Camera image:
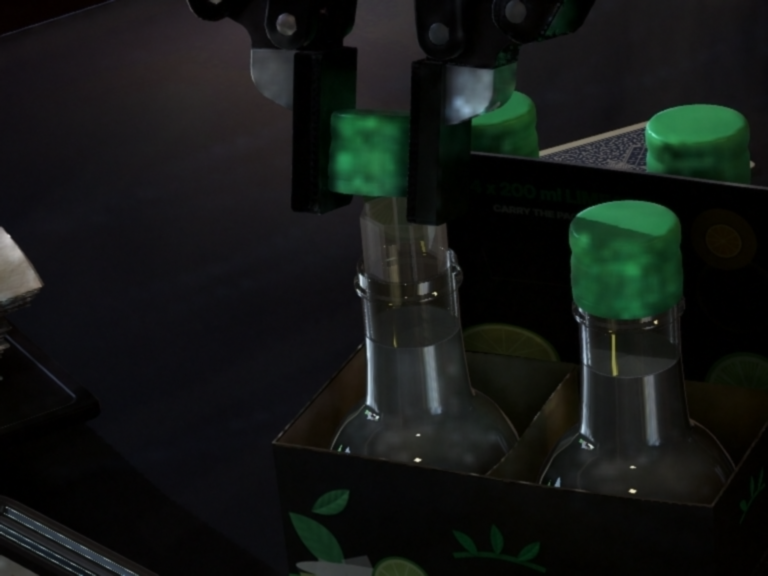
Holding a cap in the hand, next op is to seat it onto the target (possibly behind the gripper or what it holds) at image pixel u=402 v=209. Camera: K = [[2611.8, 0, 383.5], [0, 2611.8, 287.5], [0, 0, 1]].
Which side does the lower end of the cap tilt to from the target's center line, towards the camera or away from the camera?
towards

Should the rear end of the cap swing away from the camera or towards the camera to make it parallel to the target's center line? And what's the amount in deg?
towards, 19 degrees

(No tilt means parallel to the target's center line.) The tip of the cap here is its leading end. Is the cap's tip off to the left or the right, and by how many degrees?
The left, 8°

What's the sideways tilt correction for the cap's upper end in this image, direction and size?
Left, 8°

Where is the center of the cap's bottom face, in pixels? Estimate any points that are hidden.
(381, 191)

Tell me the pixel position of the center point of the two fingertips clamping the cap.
(379, 214)

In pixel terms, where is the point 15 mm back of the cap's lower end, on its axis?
(384, 128)

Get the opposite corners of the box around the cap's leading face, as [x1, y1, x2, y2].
[328, 186, 435, 197]

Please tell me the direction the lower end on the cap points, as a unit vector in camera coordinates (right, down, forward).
[-0.04, 0.99, 0.13]

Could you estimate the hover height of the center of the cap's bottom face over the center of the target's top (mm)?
4.8 mm

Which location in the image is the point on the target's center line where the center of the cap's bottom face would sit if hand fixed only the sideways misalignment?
(400, 191)

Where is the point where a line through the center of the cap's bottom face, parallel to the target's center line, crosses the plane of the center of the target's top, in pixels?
(383, 210)

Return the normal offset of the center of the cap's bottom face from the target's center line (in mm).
4.5 mm
